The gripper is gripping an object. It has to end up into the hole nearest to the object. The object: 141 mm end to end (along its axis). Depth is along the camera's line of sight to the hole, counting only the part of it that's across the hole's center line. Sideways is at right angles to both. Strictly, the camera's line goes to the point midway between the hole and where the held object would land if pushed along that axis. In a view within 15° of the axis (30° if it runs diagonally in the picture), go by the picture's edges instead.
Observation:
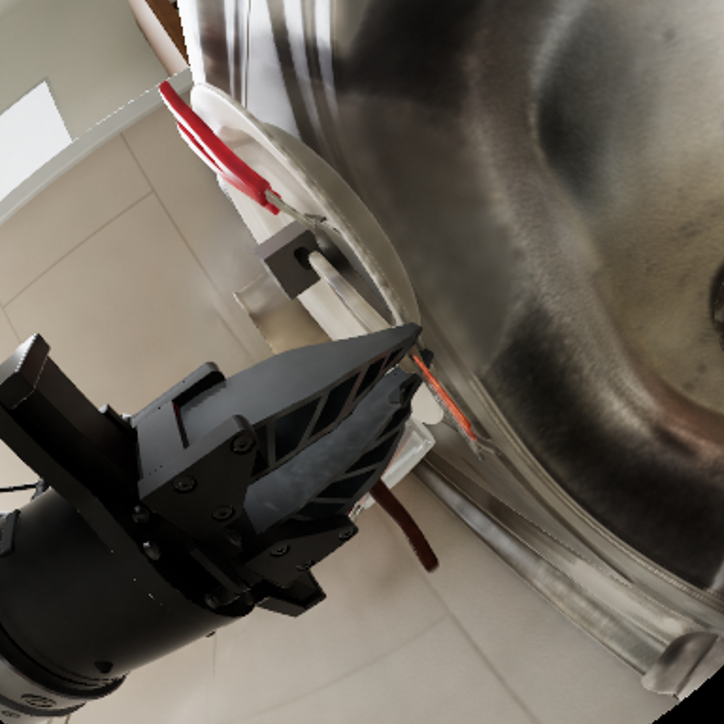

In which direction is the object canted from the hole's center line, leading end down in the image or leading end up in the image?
Up
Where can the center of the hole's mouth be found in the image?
(305, 258)
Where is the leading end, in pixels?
(317, 261)
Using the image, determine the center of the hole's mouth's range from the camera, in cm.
22.8 cm
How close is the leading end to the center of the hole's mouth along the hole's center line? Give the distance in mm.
Hard to tell at this size: probably 15 to 38 mm. A closer look would settle it.
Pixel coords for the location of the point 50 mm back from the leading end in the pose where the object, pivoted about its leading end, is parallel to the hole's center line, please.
(356, 283)
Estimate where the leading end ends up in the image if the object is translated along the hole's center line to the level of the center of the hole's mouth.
(307, 255)
